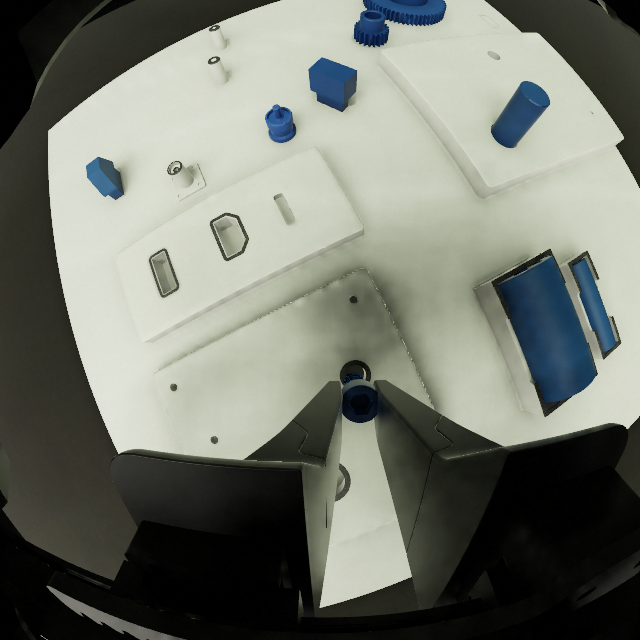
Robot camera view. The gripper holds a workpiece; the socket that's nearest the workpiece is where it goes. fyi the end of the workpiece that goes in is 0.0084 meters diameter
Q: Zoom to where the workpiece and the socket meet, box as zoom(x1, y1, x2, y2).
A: zoom(300, 320, 400, 420)
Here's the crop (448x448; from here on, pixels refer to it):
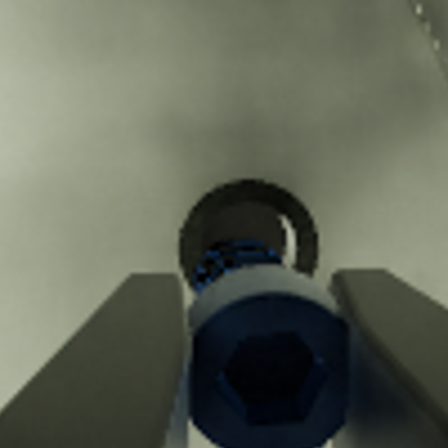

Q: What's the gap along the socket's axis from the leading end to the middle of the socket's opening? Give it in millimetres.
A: Hard to tell when looking along the axis: roughly 4 to 18 mm. A side view would settle it.

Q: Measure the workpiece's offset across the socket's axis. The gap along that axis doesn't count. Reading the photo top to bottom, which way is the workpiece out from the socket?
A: Toward the bottom

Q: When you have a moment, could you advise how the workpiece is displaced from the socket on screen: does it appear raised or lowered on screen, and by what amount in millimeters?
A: Lowered, 2.1 mm

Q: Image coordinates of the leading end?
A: (238, 279)

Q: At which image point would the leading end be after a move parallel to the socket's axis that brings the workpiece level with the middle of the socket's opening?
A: (235, 272)

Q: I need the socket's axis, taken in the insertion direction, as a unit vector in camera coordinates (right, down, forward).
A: [0.05, 0.07, 1.00]

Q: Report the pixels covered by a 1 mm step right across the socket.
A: 10.8

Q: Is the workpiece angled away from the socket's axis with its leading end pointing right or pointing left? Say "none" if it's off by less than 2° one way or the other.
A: none

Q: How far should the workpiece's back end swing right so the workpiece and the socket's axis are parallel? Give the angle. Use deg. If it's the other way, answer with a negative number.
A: -1

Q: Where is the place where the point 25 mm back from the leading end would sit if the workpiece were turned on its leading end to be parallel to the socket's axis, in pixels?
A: (257, 322)

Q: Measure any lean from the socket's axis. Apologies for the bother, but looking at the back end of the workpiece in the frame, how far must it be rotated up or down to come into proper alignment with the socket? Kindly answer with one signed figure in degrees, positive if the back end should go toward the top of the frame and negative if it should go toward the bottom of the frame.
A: +7°

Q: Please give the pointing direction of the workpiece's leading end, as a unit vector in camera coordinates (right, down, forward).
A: [0.03, -0.05, 1.00]

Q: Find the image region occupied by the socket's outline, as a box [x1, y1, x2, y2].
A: [200, 202, 295, 296]

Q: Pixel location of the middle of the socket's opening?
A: (248, 249)

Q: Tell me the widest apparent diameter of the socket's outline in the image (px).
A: 96 px

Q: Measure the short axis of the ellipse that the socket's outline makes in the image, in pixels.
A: 93 px
